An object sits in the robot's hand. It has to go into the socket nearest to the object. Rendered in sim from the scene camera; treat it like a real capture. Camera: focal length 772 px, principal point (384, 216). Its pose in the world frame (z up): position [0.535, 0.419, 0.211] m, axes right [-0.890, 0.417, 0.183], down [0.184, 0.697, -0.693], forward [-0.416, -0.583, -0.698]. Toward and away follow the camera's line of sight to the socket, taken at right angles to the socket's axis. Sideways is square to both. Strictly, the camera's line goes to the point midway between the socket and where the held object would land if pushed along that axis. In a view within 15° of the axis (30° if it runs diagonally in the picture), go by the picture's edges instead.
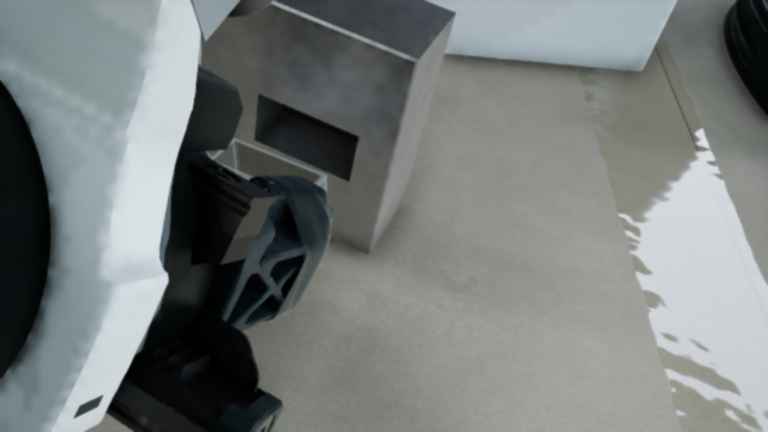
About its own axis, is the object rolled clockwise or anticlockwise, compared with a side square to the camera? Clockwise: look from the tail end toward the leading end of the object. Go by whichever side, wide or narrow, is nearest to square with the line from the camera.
anticlockwise
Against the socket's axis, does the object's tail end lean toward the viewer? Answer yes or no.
no
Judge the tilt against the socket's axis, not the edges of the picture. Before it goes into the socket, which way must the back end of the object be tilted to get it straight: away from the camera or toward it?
The back end must be tilted 4° toward the camera.
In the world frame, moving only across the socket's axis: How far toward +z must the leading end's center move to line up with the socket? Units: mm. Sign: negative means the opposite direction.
5
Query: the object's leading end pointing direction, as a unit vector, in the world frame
[-0.80, -0.59, 0.03]
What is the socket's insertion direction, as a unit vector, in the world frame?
[-0.75, -0.66, 0.00]
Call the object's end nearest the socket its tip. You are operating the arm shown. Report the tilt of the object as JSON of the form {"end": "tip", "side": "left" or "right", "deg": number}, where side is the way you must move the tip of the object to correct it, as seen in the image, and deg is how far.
{"end": "tip", "side": "left", "deg": 4}
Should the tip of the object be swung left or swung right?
It should be swung left.
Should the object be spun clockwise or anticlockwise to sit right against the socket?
clockwise
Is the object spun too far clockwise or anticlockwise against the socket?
anticlockwise
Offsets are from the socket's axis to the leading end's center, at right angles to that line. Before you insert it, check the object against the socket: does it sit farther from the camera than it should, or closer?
Farther
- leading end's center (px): (280, 177)
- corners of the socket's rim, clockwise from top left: (258, 93), (358, 136), (349, 182), (254, 140)
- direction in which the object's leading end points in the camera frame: [0.47, -0.58, 0.66]
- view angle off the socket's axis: 45 degrees
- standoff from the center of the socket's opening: 13 mm
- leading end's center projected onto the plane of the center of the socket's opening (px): (303, 151)
